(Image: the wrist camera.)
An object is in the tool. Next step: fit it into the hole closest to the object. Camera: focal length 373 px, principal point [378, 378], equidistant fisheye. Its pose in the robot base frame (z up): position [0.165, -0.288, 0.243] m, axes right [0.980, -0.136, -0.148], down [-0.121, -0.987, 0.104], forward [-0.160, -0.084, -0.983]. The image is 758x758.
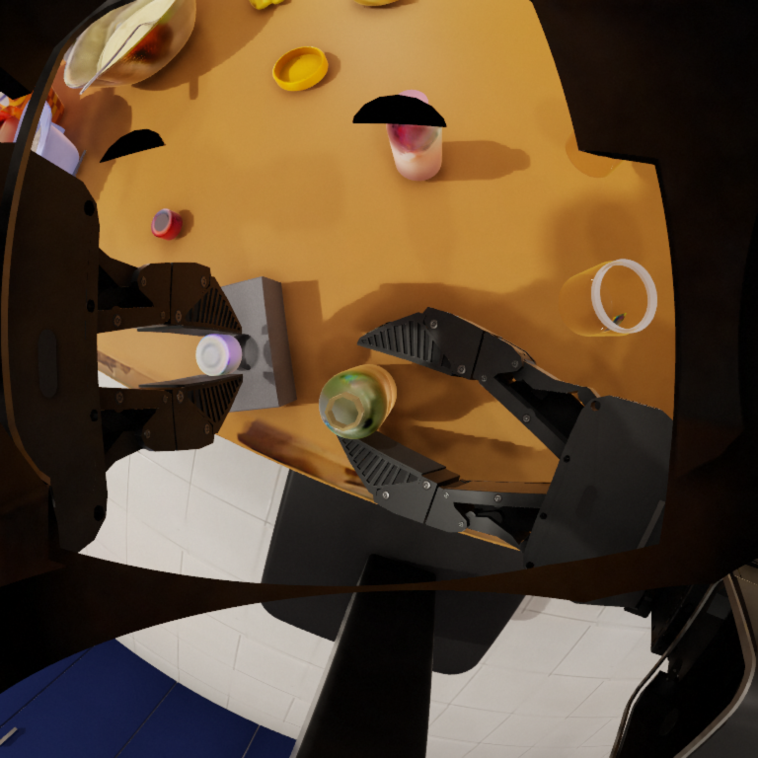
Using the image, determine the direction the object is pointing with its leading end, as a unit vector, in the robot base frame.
[-0.02, -0.01, -1.00]
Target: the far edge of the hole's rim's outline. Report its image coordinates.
[226, 353]
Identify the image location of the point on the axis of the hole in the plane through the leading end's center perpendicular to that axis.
[221, 354]
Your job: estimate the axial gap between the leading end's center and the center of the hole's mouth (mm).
25.1 mm
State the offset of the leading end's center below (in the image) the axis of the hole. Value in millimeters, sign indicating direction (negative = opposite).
0.2
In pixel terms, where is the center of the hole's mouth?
[242, 352]
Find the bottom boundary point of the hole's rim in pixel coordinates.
[243, 371]
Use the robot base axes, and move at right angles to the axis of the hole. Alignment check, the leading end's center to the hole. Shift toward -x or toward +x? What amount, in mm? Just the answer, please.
-x, 2.8 mm
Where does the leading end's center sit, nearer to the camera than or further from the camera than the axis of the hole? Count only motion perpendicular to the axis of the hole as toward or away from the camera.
nearer
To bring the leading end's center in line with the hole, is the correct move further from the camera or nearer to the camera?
further
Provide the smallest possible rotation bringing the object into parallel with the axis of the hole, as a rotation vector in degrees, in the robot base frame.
[1, -1, 0]
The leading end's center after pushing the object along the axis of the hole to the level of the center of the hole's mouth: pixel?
[246, 352]
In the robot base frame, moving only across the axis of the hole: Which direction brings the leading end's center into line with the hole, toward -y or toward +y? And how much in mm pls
+y, 0.5 mm
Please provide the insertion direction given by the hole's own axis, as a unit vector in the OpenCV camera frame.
[0.15, -0.10, 0.98]
